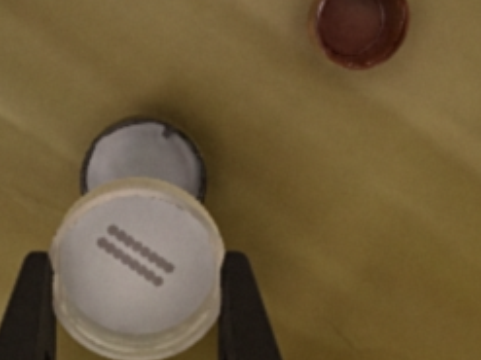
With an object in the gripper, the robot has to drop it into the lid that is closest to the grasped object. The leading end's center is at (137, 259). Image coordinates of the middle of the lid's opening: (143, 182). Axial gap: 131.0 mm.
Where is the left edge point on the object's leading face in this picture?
(53, 258)

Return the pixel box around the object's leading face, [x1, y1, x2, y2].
[53, 175, 222, 337]

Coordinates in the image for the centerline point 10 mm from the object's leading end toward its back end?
(136, 276)

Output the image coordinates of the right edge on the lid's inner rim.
(204, 183)

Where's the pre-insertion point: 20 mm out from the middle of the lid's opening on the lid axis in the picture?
(142, 195)

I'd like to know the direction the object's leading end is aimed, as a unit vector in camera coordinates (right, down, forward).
[0.03, -0.30, 0.95]

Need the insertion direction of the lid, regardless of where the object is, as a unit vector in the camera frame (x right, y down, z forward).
[0.04, -0.30, 0.95]

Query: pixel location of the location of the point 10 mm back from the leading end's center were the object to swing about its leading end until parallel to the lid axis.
(136, 276)

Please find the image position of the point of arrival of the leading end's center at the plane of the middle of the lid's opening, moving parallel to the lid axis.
(147, 143)

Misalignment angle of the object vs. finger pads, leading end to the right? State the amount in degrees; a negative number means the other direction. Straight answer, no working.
0.4

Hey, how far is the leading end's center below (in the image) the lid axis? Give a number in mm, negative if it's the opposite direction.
-13

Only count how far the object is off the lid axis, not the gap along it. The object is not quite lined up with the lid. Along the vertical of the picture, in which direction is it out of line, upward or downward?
Upward
